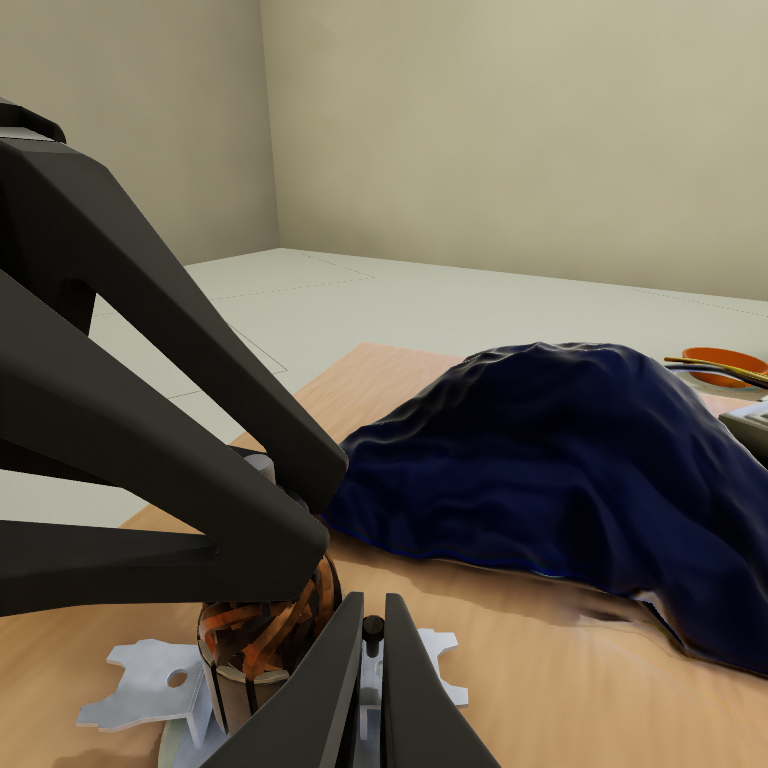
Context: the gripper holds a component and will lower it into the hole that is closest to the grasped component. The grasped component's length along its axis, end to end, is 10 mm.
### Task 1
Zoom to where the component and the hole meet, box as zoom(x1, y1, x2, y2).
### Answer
zoom(340, 600, 450, 710)
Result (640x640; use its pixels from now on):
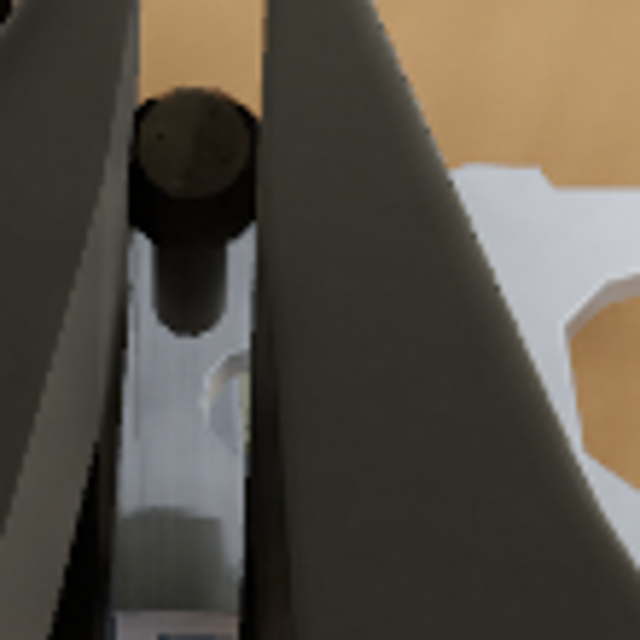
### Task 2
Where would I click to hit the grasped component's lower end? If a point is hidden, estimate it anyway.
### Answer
(189, 307)
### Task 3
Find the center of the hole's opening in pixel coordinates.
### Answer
(260, 400)
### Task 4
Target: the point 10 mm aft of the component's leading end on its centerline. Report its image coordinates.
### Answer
(193, 141)
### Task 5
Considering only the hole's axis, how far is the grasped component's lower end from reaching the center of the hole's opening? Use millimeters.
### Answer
7.7 mm
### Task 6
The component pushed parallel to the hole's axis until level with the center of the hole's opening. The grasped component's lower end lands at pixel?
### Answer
(190, 440)
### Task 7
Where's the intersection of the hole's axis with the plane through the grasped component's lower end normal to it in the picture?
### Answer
(261, 267)
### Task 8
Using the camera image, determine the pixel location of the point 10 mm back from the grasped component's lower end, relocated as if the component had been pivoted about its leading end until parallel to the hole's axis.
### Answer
(189, 119)
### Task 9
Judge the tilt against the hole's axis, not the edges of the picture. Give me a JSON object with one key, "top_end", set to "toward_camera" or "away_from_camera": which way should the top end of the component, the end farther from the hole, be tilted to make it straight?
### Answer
{"top_end": "away_from_camera"}
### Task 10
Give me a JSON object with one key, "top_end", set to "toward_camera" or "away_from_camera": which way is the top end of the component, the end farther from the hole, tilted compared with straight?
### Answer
{"top_end": "toward_camera"}
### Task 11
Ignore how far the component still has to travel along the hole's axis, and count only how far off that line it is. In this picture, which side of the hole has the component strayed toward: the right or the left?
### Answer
It has strayed toward the left.
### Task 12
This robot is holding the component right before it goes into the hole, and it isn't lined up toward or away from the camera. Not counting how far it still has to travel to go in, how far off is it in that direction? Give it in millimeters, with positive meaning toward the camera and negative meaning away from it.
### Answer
+1.6 mm
